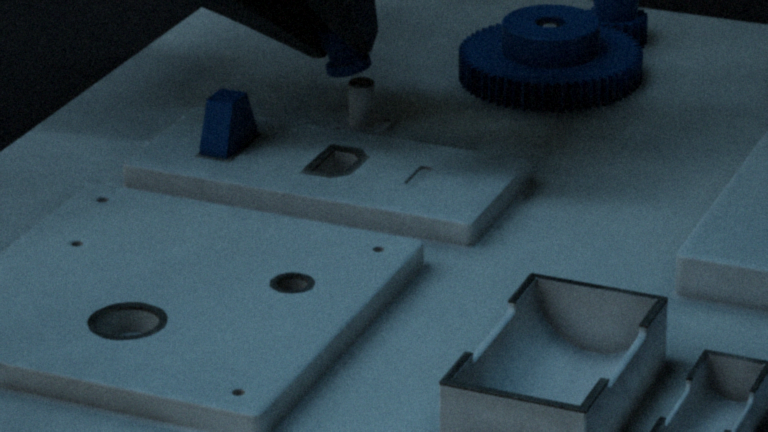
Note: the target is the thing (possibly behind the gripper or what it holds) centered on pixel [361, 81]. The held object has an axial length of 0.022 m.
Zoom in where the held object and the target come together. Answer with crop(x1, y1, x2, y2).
crop(300, 10, 400, 110)
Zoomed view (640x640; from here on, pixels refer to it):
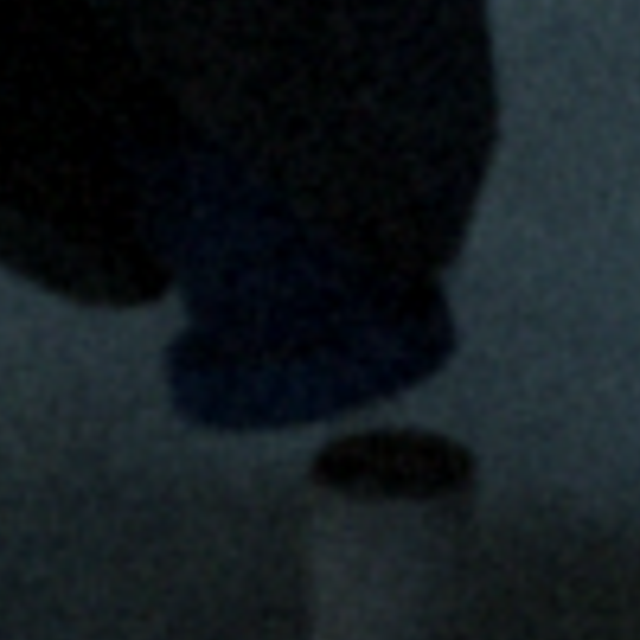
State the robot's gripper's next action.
Tilt the held object's back end 13 deg right and 6 deg to the near side, pivoting on its bottom. Move the held object 3.7 mm right and 1.4 mm to the near side. Then slide it straight on.
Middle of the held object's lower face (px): [318, 382]
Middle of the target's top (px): [392, 459]
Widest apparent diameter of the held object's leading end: 292 px
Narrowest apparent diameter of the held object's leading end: 77 px
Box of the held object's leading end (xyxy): [177, 331, 459, 435]
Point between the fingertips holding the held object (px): [276, 243]
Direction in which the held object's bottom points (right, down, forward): [0.24, 0.92, 0.32]
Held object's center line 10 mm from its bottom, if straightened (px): [314, 198]
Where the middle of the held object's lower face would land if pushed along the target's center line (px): [320, 450]
